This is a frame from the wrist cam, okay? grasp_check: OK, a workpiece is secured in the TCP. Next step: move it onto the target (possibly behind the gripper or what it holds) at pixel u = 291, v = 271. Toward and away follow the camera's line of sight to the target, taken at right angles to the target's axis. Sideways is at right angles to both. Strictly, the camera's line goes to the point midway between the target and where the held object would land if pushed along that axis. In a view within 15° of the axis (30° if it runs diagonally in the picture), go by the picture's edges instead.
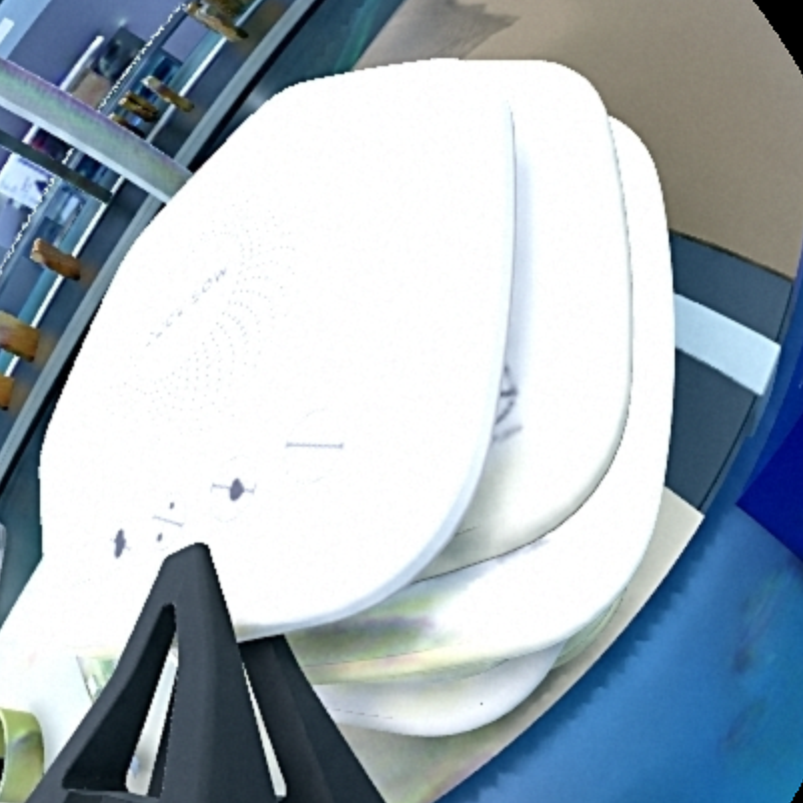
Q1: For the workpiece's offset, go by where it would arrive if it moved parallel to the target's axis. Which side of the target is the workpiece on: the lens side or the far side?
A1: the far side
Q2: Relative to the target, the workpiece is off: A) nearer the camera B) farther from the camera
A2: B
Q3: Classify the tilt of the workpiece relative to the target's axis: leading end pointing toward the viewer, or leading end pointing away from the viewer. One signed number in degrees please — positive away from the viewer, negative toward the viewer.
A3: -1
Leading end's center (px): (205, 318)
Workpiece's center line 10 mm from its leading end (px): (184, 305)
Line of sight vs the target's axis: 60°
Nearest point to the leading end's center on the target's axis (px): (262, 249)
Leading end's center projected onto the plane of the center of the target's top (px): (235, 337)
